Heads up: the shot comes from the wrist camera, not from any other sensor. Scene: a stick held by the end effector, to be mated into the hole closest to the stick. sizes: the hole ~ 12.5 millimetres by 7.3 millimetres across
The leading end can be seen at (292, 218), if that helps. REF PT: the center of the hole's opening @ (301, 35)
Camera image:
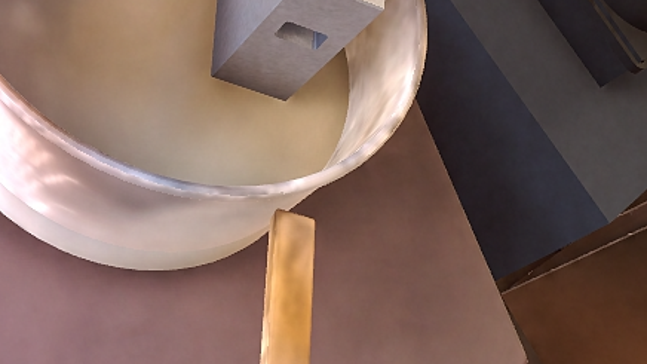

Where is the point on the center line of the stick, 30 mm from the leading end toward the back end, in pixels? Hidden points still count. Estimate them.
(287, 323)
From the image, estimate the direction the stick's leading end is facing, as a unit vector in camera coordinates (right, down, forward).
[0.07, -0.81, 0.59]
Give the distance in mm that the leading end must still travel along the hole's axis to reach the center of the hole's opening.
50.6 mm
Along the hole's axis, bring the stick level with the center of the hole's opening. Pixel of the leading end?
(301, 39)
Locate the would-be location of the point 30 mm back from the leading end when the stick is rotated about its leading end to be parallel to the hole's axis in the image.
(287, 337)
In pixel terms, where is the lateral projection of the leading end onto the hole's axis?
(292, 215)
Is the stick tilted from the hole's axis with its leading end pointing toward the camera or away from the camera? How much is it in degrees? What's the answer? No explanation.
Away, 13°
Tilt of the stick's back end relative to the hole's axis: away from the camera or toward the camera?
Toward
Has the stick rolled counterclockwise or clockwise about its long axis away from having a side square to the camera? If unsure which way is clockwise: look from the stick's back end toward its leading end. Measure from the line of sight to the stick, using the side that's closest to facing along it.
Clockwise
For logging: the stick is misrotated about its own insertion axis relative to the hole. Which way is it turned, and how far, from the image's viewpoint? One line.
counterclockwise 6 degrees
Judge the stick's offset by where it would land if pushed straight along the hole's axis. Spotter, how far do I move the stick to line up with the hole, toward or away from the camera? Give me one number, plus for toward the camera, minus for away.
+1.6 mm
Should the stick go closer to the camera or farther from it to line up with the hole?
Closer
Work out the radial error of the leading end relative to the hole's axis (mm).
1.6 mm
